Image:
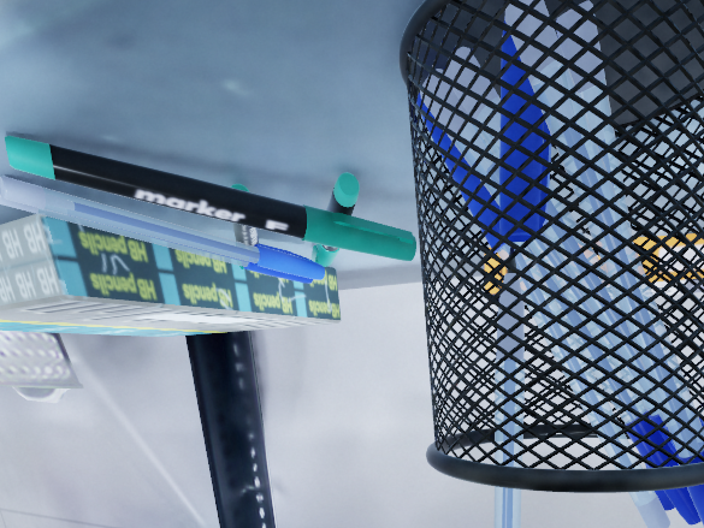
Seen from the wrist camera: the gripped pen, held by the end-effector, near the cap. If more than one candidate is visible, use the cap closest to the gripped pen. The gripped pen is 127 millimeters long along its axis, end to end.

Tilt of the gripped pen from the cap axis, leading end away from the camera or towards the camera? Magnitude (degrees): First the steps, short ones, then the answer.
If it were straight, the gripped pen would be seen about 80° from end-on
It's seen about 79° from end-on
Its rear end leans 80 - 79 = 1° towards the camera, so its leading end points away from the camera
=> away, 1°
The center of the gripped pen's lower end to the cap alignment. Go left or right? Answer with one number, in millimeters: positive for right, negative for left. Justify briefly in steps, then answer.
Leading end at (512, 245), cap at (520, 238)
Gap along the axis ≈ 1.4 mm
Pushed straight in, it lands at (512, 238)
Its miss has a component of 8.1 px left
Scale that way ≈ 4.3 px/mm
Offset = 8.1 / 4.3 = 1.9 mm
=> 1.9
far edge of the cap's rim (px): (520, 241)
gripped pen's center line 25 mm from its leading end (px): (510, 359)
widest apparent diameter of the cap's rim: 32 px
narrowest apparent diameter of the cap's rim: 7 px
